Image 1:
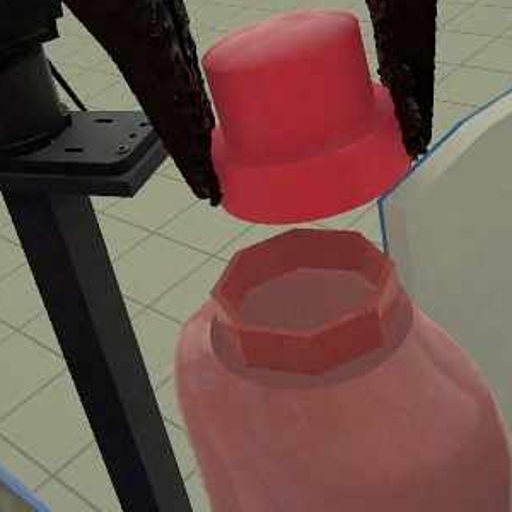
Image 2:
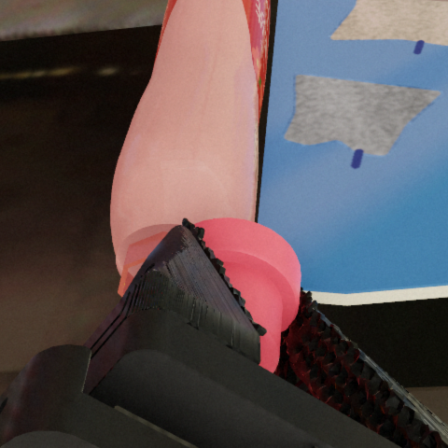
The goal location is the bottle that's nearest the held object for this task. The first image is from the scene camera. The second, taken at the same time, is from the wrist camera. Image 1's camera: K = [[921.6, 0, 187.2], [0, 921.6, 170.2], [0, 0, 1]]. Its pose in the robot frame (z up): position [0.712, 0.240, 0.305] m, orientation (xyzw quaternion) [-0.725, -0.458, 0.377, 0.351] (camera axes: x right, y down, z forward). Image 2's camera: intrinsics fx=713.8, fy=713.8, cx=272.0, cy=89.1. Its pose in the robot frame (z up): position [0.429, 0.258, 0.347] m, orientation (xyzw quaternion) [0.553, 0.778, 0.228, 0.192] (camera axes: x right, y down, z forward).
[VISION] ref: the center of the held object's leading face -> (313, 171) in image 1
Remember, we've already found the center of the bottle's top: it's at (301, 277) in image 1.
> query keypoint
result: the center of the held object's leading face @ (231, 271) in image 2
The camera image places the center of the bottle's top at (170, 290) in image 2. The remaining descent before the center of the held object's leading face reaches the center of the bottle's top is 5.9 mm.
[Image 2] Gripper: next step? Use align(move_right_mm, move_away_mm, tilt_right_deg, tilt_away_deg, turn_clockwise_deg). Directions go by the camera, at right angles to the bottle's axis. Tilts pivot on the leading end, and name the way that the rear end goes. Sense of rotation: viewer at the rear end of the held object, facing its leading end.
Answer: align(-15.7, 18.3, 2, 5, 0)
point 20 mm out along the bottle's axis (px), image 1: (279, 174)
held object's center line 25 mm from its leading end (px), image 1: (280, 46)
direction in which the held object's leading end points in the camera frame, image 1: [0.29, 0.87, 0.40]
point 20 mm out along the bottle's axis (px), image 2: (157, 351)
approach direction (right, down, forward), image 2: [0.05, -0.57, 0.82]
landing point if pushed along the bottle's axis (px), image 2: (233, 254)
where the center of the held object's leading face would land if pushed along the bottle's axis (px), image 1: (318, 198)
